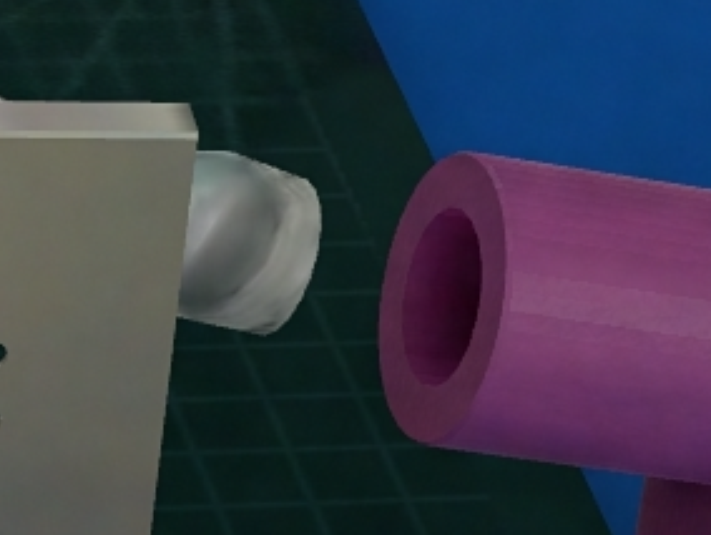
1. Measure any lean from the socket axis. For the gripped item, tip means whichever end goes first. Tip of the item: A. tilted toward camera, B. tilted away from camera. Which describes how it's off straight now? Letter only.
B

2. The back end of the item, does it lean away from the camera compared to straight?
No

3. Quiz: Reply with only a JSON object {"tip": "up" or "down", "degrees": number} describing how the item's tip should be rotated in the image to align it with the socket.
{"tip": "up", "degrees": 7}

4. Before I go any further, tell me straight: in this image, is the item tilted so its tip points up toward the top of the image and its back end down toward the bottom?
No

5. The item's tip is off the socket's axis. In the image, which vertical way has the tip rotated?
Down

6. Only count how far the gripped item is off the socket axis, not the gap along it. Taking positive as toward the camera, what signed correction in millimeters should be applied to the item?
+3.0 mm

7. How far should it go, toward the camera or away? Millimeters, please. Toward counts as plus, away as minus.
+3.0 mm

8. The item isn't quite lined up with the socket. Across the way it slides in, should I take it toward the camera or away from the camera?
toward

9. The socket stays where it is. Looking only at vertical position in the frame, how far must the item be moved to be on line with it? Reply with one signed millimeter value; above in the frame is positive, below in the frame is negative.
-1.4 mm

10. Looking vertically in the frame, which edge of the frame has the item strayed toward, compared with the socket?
The top edge
